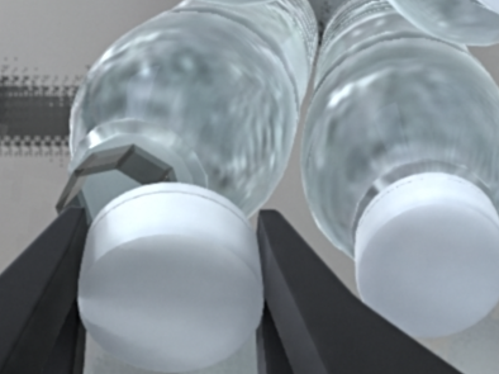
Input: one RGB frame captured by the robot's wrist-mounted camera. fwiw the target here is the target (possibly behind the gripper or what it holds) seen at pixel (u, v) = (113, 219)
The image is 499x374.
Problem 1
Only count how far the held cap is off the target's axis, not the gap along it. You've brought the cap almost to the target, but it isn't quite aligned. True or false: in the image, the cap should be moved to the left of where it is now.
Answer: True

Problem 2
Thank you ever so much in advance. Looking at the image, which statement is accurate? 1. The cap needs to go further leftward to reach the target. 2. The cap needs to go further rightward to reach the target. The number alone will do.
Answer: 1

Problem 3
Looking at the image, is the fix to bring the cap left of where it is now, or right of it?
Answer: The fix is to bring it left.

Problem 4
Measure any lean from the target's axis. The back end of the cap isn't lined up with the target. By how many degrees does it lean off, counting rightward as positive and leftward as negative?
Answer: +13°

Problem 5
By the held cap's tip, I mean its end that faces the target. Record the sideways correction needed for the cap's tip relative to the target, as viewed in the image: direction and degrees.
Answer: Right, 13°

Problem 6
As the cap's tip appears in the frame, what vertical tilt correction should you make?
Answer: Tip tilted down

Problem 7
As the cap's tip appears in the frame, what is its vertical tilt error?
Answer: Tip tilted up

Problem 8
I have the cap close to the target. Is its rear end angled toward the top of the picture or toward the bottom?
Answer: Bottom
